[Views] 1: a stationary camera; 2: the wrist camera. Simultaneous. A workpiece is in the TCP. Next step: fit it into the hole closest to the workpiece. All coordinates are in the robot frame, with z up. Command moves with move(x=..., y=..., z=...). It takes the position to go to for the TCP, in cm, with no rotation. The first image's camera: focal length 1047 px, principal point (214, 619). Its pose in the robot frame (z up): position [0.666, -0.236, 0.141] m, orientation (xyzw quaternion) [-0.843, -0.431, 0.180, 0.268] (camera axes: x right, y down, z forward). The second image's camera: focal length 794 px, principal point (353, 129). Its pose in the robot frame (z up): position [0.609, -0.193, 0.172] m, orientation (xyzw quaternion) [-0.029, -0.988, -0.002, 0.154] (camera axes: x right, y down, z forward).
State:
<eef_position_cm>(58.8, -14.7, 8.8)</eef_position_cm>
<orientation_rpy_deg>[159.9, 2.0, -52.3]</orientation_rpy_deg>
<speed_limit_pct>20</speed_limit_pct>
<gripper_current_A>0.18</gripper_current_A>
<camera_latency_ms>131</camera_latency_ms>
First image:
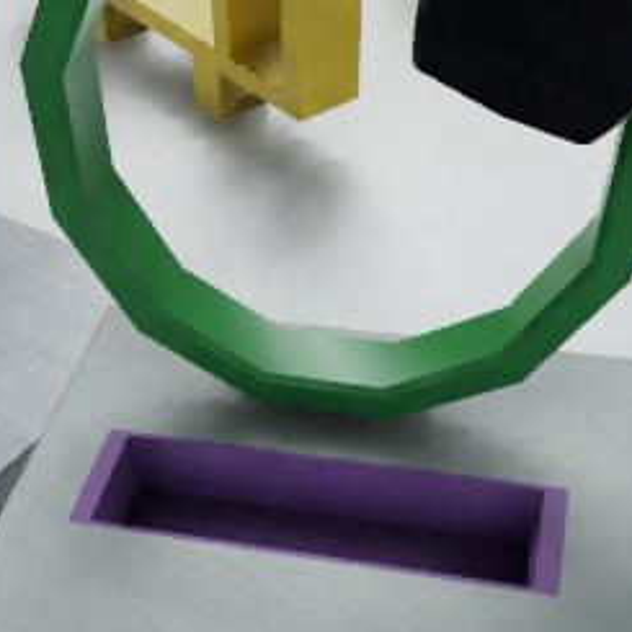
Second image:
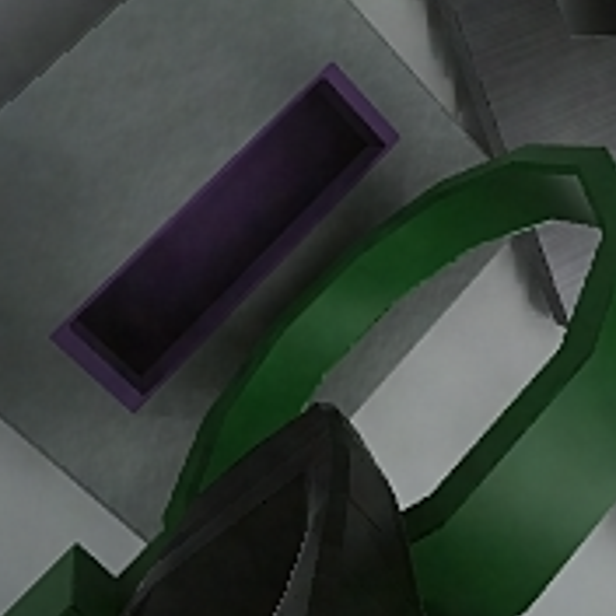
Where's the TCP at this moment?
(58.8, -14.7, 8.8)

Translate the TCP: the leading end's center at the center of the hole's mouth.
move(x=60.3, y=-16.2, z=8.5)

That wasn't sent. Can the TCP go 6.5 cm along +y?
move(x=58.8, y=-8.2, z=8.8)

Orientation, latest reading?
[159.9, 2.0, -52.3]
